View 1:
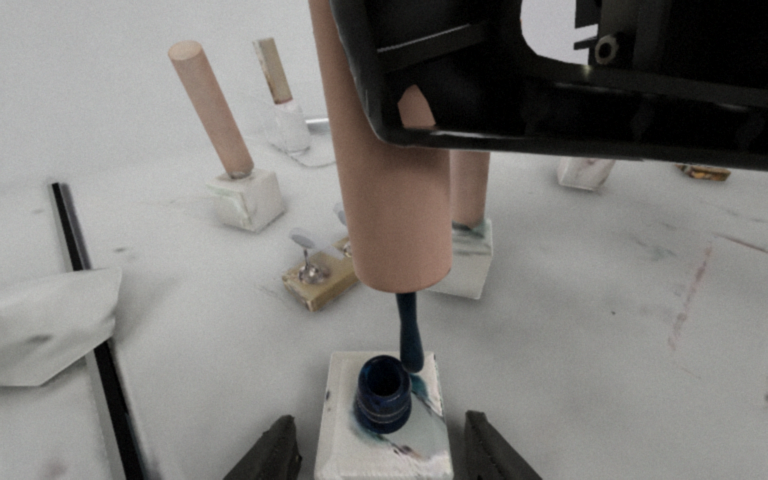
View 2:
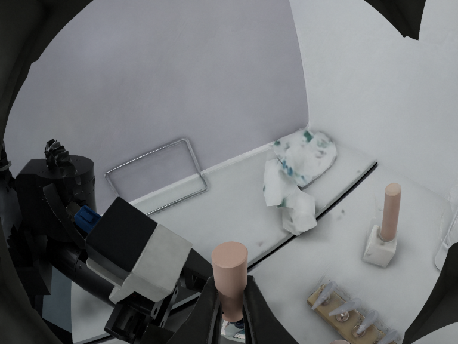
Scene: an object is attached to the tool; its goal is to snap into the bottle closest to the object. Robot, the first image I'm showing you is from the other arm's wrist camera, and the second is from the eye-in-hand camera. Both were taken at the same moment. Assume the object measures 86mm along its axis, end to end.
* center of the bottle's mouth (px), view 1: x=383, y=377
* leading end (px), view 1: x=413, y=367
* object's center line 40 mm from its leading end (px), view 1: x=393, y=170
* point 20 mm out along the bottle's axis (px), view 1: x=384, y=320
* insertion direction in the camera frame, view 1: [0.00, 0.78, 0.62]
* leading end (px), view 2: x=233, y=322
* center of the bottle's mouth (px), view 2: x=238, y=317
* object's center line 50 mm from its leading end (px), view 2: x=231, y=293
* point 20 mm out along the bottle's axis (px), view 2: x=232, y=310
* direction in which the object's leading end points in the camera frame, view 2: [0.03, 0.86, 0.51]
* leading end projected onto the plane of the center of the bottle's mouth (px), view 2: x=235, y=324
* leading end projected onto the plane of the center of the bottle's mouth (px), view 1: x=411, y=382
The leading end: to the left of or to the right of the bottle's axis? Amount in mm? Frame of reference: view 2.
left, 2.8 mm
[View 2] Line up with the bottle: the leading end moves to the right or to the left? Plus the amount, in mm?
right, 2.8 mm
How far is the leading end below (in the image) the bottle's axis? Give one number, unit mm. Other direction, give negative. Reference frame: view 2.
5.3
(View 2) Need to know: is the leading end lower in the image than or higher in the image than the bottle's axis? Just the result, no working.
lower
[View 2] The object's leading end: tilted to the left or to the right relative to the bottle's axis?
left
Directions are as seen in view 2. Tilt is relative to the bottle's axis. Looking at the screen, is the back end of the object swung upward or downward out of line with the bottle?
upward
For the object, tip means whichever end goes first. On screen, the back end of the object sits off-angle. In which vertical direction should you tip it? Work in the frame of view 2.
Down
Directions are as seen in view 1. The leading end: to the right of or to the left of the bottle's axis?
right
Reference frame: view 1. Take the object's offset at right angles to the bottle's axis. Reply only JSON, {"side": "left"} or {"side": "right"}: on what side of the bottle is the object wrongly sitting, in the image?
{"side": "right"}
